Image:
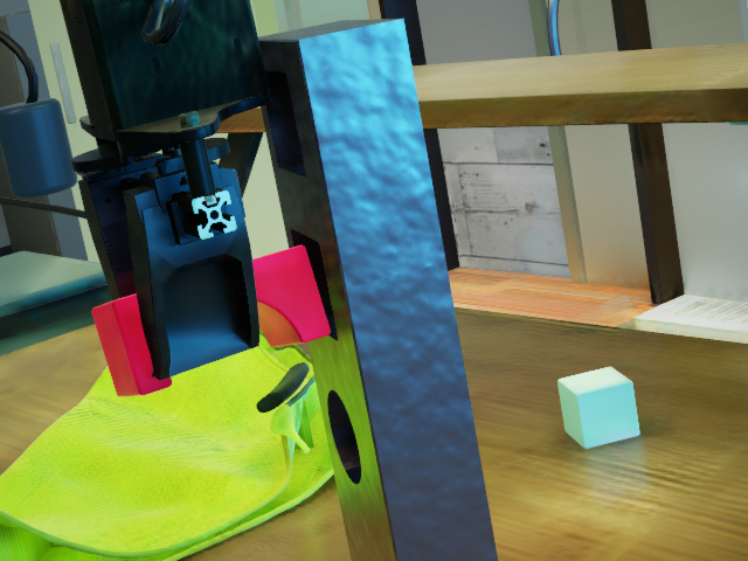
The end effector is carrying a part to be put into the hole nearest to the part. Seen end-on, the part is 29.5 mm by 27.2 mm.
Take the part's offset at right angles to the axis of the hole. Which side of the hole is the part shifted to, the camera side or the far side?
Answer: The far side, 3 mm.

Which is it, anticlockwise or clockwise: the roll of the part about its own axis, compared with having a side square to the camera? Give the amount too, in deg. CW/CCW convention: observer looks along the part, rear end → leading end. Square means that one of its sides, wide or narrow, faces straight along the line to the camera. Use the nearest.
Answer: Clockwise, 1°

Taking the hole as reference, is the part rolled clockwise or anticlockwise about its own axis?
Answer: Anticlockwise

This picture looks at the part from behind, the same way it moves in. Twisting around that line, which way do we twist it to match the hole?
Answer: Clockwise.

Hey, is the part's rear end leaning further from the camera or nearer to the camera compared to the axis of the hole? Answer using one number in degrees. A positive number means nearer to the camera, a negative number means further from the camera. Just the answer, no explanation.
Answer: 7

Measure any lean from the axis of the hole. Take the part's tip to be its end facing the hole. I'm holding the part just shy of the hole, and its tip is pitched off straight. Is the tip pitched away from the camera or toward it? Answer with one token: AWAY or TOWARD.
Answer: AWAY

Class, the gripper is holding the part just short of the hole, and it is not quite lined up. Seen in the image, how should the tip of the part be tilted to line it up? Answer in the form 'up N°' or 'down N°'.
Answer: down 3°

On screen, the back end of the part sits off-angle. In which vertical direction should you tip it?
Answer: Up

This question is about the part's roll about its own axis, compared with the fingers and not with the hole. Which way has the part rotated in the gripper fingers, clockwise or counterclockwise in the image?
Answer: Counterclockwise

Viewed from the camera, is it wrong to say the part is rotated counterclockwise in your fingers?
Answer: No

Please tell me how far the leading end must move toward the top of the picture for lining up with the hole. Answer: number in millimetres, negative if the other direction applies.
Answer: 2

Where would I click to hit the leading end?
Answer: (301, 293)

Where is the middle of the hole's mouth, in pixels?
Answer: (313, 283)

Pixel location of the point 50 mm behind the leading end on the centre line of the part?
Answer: (143, 342)

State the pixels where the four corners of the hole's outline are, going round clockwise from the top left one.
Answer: (290, 228), (319, 242), (338, 342), (308, 321)

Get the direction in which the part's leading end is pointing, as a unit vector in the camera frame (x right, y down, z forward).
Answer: [0.88, -0.27, 0.39]

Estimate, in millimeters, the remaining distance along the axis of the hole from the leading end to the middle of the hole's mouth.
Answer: 3 mm

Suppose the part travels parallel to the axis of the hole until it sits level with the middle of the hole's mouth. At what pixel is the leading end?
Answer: (312, 290)

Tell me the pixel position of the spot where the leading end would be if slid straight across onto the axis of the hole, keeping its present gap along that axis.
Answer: (302, 286)
